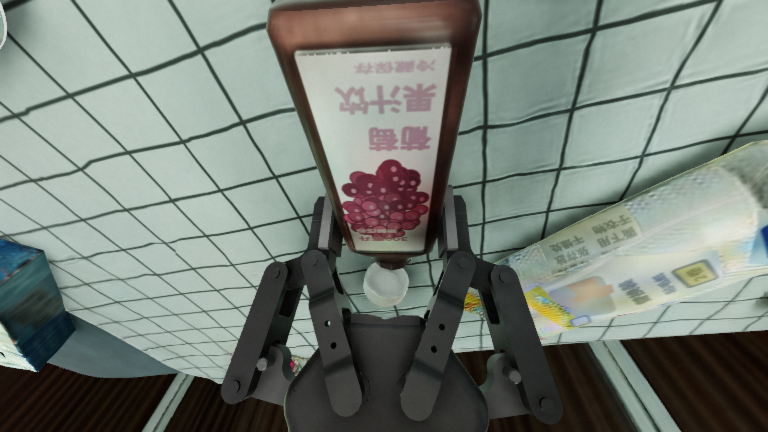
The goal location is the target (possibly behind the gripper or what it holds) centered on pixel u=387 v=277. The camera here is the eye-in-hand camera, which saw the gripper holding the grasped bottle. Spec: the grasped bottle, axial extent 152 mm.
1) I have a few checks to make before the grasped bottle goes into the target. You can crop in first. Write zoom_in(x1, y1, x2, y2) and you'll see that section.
zoom_in(250, 120, 510, 380)
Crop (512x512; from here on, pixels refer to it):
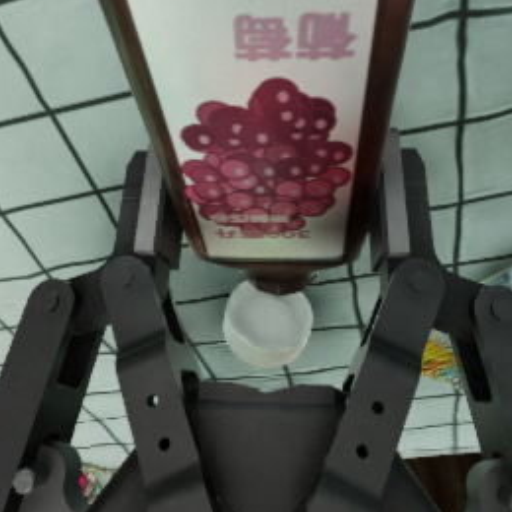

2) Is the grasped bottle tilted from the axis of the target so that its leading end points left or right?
right

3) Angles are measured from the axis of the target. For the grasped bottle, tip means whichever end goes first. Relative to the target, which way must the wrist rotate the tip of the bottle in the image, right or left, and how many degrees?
Left, 9 degrees

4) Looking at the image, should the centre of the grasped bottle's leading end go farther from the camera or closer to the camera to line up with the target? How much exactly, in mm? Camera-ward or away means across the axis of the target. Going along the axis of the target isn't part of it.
closer, 2.9 mm

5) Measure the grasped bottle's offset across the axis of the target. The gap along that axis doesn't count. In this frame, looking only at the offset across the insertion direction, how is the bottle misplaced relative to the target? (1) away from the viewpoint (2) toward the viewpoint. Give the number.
1

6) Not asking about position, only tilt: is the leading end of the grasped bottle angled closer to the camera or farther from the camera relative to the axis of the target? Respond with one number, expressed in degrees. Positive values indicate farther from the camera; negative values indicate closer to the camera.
16

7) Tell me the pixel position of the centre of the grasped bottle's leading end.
[280, 258]

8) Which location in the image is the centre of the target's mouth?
[270, 310]

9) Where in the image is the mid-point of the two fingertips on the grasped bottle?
[274, 150]

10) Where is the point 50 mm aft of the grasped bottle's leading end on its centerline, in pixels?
[274, 180]

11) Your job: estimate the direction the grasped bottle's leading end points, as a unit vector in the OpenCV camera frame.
[0.06, 0.60, 0.80]

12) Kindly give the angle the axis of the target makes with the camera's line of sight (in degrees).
37°

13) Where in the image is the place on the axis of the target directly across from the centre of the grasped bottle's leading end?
[283, 265]

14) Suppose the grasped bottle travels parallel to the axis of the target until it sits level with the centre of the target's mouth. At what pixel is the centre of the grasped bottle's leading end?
[268, 304]
